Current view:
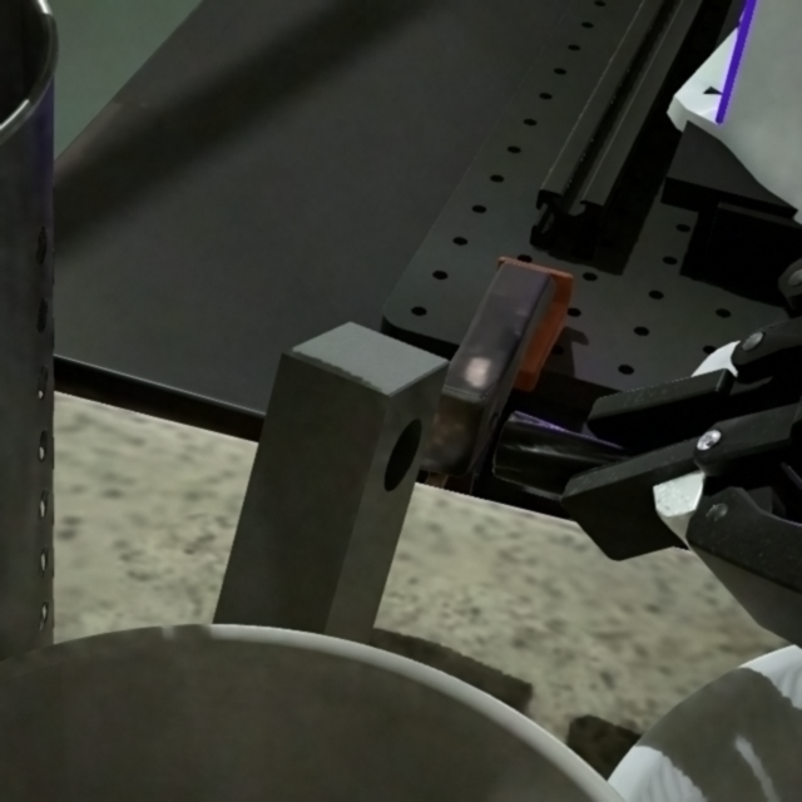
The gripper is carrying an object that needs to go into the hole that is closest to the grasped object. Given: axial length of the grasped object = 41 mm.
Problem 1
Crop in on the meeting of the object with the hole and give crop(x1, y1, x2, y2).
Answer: crop(320, 250, 630, 560)
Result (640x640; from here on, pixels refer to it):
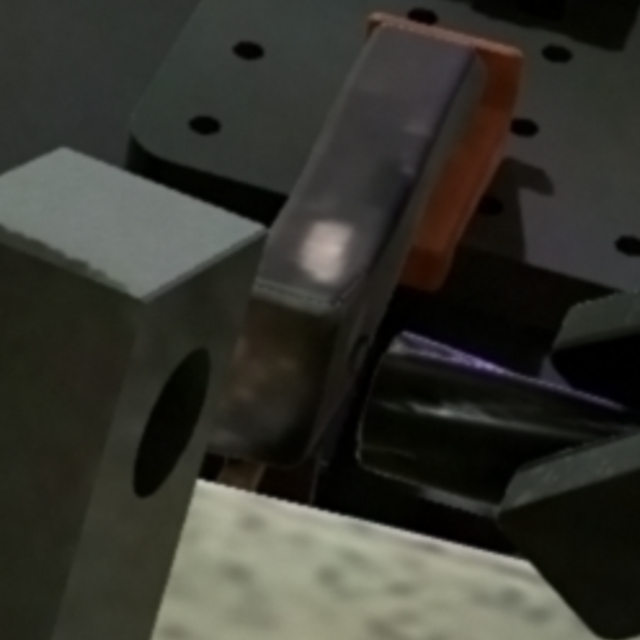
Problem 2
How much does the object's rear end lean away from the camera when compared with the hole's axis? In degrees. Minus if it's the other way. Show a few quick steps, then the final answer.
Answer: If it were straight, the object would be seen about 77° from end-on
It's seen about 80° from end-on
Its rear end leans 80 - 77 = 3° away from the camera, so its leading end points toward the camera
=> 3
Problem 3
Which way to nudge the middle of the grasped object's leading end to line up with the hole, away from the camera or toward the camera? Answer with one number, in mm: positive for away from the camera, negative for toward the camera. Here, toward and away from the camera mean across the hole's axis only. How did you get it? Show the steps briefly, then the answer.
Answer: Leading end at (375, 396), hole at (172, 422)
Gap along the axis ≈ 19.2 mm
Pushed straight in, it lands at (218, 333)
Its miss has a component of 9.3 px away from the camera
Scale that way ≈ 2.49 px/mm
Offset = 9.3 / 2.49 = 3.7 mm
=> -3.7
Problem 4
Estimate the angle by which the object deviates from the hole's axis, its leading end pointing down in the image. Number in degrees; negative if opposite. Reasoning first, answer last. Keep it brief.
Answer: Leading end at (375, 396)
10 mm back along its center line: (462, 425)
If it were straight, that would be at (459, 430)
The difference has a component of 5.5 px up in the image
At about 9.28 px/mm, that's 5.5 / 9.28 = 0.6 mm
Its rear end leans asin(0.6 / 10) = 3° that way, so its leading end points down in the image
=> 3
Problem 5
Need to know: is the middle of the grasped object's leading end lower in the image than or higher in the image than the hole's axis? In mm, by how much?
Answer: 11.0 mm higher
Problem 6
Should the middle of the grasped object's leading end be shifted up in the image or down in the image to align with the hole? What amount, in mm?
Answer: 11.0 mm down
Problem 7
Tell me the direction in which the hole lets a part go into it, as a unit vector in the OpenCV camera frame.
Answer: [-0.89, -0.36, 0.29]
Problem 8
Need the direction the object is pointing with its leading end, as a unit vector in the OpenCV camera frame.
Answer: [-0.92, -0.31, 0.22]
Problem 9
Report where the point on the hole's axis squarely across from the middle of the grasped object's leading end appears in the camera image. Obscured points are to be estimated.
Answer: (330, 488)
